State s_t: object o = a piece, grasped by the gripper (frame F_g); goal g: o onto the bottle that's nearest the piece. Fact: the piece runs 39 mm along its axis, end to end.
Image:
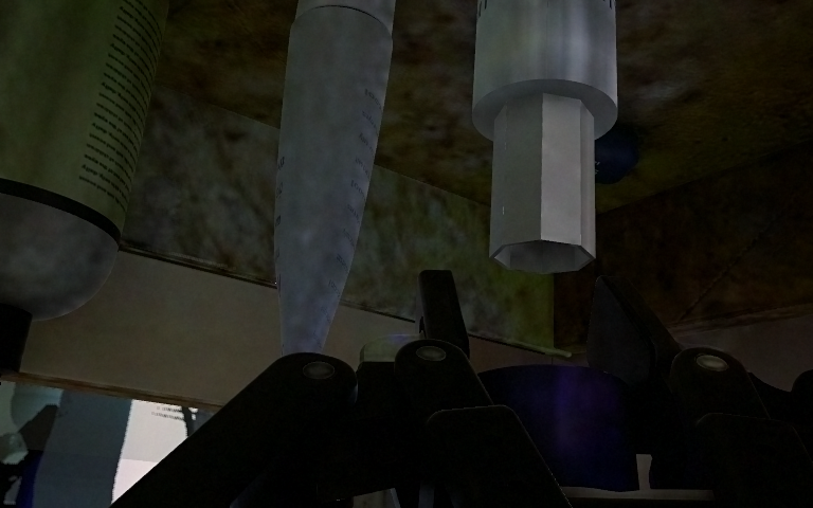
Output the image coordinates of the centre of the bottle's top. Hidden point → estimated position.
(541,258)
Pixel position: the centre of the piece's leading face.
(537,393)
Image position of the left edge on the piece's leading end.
(449,395)
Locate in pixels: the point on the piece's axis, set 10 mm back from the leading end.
(540,443)
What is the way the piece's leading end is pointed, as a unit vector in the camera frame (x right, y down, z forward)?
[0.02, -0.88, 0.47]
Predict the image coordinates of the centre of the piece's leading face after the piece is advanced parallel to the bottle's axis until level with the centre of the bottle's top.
(539,239)
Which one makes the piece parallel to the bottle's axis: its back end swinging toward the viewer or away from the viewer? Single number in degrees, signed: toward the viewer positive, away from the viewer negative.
-8.2
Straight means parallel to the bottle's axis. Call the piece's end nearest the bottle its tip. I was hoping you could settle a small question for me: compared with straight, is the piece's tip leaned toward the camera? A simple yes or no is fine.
No
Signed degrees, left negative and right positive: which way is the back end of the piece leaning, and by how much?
+4.3°
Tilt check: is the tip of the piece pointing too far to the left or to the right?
left
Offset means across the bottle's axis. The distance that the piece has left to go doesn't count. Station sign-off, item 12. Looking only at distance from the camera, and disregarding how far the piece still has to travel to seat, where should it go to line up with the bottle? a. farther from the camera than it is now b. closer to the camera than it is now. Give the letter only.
a
